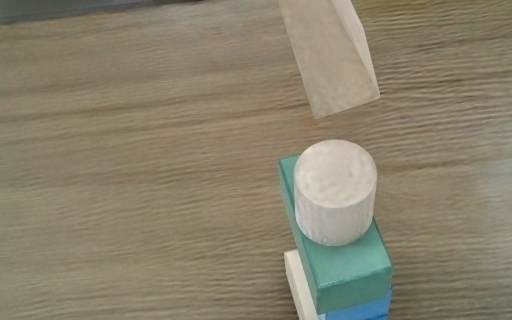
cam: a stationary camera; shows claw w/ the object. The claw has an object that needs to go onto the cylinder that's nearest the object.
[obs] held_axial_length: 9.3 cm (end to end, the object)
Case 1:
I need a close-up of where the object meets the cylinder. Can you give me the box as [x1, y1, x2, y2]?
[150, 0, 440, 290]
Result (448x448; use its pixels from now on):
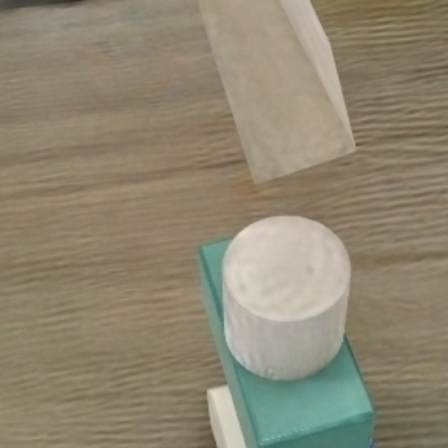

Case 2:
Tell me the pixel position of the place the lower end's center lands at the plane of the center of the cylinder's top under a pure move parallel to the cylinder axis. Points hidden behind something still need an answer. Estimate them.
x=286, y=231

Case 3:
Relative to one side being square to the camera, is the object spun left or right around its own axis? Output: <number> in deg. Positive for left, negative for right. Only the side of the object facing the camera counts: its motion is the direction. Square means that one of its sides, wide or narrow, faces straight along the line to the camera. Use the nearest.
9

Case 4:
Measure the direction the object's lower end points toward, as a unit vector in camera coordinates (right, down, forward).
[0.35, 0.45, 0.82]

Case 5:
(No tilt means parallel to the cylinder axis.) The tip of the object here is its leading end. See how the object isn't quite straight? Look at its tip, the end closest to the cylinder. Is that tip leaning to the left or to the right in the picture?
Right

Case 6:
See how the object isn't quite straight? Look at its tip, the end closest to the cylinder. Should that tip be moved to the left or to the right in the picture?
Left

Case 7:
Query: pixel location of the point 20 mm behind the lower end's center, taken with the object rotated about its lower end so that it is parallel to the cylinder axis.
x=293, y=43

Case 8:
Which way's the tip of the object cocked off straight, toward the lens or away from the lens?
Away

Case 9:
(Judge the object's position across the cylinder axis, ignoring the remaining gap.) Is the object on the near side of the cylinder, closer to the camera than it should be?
No

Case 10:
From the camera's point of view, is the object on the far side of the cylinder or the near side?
The far side

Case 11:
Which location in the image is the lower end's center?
x=290, y=116

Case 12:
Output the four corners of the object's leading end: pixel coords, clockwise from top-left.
x=236, y=78, x=324, y=50, x=350, y=159, x=255, y=186

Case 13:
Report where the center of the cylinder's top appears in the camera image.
x=286, y=264

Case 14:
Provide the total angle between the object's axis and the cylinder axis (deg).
16
